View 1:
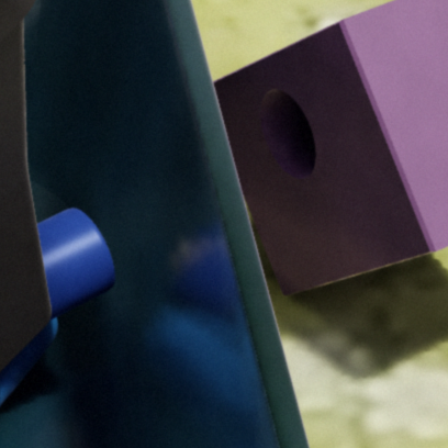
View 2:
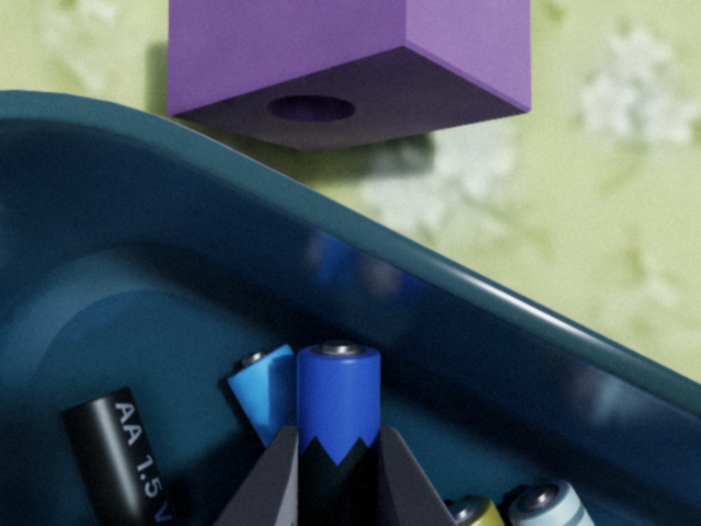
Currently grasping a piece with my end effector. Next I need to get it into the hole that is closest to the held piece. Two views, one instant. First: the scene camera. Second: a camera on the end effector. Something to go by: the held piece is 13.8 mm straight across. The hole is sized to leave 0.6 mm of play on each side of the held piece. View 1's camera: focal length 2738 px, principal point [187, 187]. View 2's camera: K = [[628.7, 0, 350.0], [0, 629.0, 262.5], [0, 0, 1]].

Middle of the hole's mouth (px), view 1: [287, 134]
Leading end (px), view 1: [100, 244]
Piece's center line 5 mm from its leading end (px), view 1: [72, 257]
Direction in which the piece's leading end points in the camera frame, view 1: [0.83, -0.41, 0.39]
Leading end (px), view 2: [339, 342]
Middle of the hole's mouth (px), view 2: [311, 109]
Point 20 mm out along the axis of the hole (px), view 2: [310, 230]
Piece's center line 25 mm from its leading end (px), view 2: [337, 489]
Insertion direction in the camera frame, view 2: [0.00, -1.00, 0.05]
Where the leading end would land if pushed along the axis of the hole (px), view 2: [339, 114]
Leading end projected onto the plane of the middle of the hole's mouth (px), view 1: [305, 161]

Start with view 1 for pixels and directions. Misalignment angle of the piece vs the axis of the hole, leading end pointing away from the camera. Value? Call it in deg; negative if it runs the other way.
-4

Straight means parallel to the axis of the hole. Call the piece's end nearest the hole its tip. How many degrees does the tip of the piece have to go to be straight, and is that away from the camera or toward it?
4°, away from the camera

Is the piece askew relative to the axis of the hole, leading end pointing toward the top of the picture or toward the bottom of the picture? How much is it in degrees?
Up, 4 degrees

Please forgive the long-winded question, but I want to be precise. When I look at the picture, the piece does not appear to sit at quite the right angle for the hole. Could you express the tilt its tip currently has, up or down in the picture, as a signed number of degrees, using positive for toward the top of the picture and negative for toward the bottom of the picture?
+4°

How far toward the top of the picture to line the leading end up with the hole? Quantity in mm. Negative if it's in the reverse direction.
5.1

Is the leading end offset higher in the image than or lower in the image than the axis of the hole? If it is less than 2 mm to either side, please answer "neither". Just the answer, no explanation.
Lower

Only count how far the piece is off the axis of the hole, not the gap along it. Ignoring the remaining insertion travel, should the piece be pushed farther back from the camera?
Yes.

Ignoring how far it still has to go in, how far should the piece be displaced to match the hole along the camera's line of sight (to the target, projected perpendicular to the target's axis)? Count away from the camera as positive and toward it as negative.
+1.9 mm

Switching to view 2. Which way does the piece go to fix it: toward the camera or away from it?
Toward the camera, 2.6 mm.

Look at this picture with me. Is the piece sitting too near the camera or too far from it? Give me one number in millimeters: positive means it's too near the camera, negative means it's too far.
-2.6 mm
